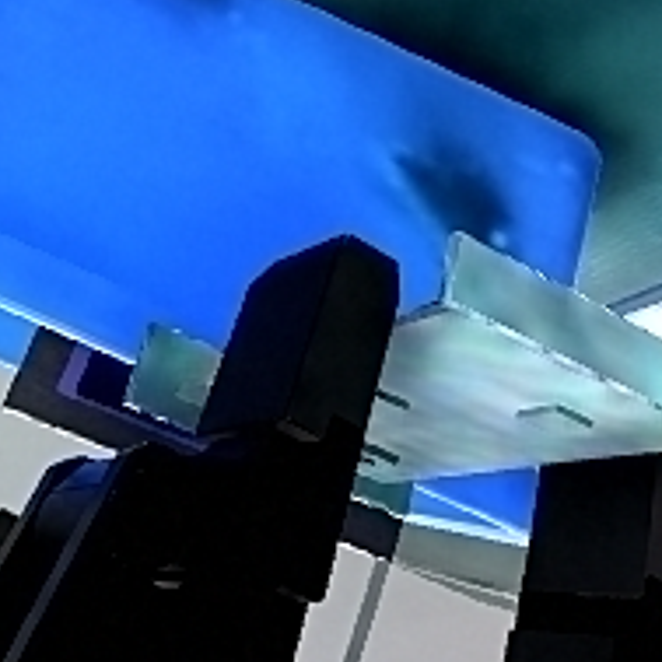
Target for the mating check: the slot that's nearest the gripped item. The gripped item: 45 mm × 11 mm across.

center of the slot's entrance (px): (215, 406)
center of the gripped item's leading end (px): (278, 423)
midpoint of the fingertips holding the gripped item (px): (484, 353)
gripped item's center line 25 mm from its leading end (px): (384, 400)
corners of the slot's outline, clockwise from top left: (106, 318), (350, 419), (326, 495), (74, 393)
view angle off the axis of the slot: 9°
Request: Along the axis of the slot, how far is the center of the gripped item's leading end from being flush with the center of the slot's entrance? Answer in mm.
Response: Unclear from nearly end-on: roughly 34 to 55 mm. A look from the side would settle it.
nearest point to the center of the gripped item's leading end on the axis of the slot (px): (268, 397)
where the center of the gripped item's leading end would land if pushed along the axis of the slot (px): (223, 427)
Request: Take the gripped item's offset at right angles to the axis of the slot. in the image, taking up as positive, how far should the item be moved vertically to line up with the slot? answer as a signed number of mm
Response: +3.3 mm
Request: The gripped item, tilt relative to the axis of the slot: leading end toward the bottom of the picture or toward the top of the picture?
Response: down
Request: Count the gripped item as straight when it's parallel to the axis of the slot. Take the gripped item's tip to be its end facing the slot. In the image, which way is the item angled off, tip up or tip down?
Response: Tip down
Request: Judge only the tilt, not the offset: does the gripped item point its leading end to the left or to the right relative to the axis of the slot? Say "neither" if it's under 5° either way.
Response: left
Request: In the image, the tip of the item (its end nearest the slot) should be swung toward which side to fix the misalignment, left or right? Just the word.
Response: right
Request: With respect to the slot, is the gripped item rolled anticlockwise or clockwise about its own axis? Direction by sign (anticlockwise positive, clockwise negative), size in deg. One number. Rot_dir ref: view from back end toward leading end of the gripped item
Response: 2
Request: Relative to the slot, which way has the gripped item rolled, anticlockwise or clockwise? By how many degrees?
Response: anticlockwise, 2°
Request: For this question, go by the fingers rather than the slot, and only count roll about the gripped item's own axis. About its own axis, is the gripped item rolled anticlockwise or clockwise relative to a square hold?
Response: anticlockwise
